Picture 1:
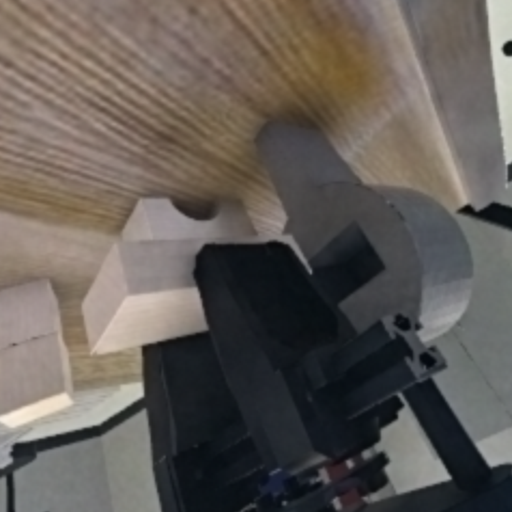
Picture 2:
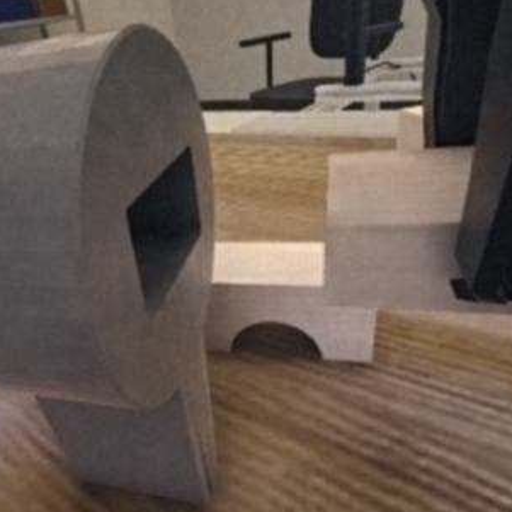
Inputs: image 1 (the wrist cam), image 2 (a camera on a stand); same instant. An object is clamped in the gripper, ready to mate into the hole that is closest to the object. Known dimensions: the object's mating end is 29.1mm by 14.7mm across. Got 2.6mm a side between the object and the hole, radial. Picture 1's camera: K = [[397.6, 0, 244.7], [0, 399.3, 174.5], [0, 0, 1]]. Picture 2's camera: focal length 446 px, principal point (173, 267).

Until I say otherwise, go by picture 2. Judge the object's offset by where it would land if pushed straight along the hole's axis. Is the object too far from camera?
Yes
